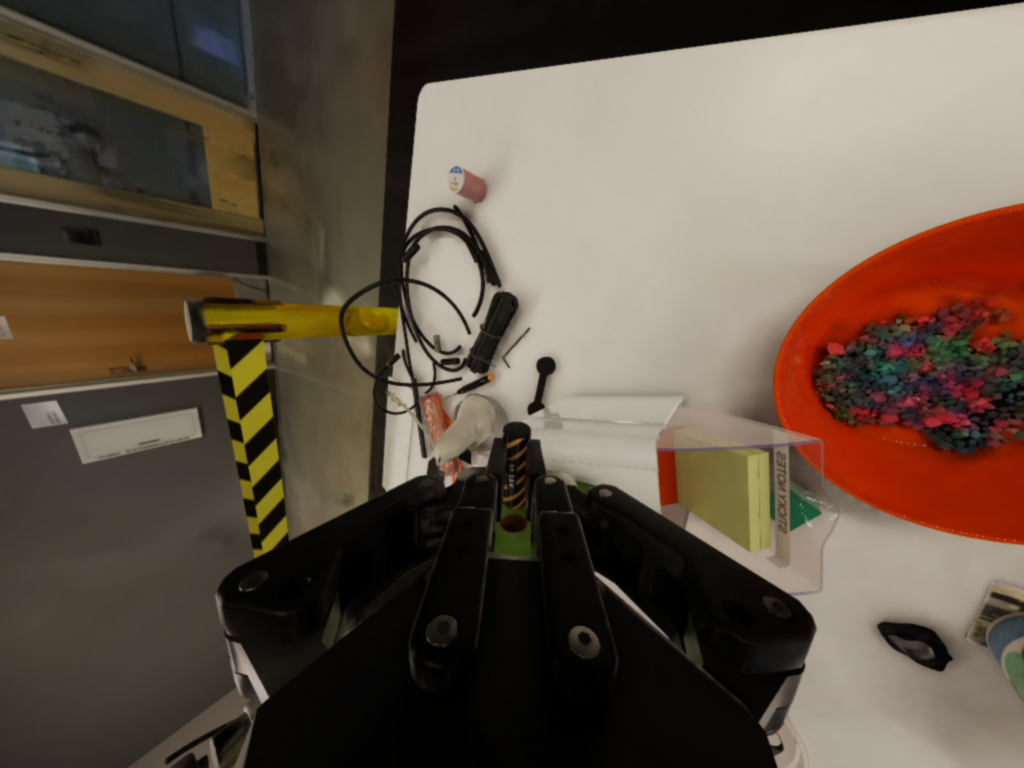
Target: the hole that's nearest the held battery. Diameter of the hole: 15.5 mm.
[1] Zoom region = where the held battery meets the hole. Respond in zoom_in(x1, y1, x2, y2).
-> zoom_in(440, 410, 600, 570)
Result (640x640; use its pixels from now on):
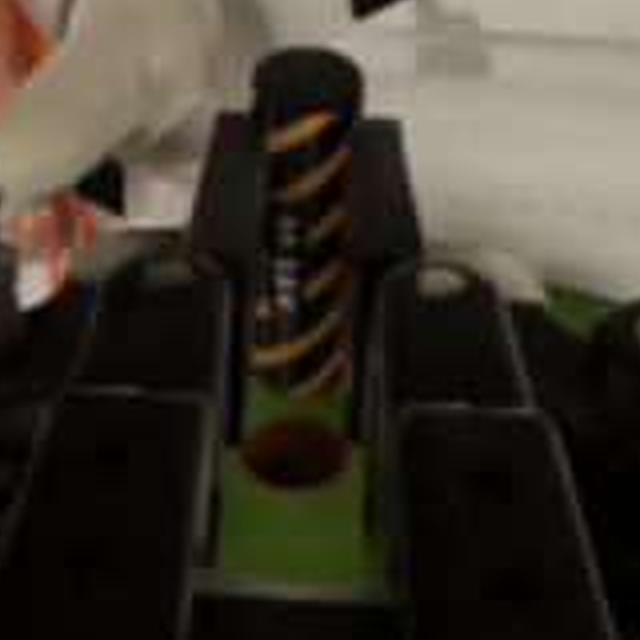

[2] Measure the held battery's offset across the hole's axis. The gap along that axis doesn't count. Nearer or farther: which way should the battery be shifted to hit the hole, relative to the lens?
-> Farther

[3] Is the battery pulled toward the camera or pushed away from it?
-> pulled

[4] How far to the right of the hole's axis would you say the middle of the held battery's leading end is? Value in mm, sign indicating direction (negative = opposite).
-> 0.2

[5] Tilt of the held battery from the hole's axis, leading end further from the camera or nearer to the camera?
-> Further

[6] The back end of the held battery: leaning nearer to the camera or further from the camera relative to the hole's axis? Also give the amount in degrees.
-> 13 degrees nearer

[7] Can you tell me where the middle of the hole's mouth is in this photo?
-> (293, 452)

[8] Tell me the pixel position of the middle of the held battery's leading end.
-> (297, 364)

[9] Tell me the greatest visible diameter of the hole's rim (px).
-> 103

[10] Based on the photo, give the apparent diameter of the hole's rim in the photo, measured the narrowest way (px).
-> 70

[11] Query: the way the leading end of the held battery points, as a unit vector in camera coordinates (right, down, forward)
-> [-0.02, 0.90, 0.44]

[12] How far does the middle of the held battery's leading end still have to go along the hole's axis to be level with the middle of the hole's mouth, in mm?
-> 17.9 mm

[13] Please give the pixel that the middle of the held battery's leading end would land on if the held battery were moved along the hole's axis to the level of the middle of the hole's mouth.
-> (294, 471)

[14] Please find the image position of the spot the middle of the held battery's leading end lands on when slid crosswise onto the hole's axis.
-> (296, 347)
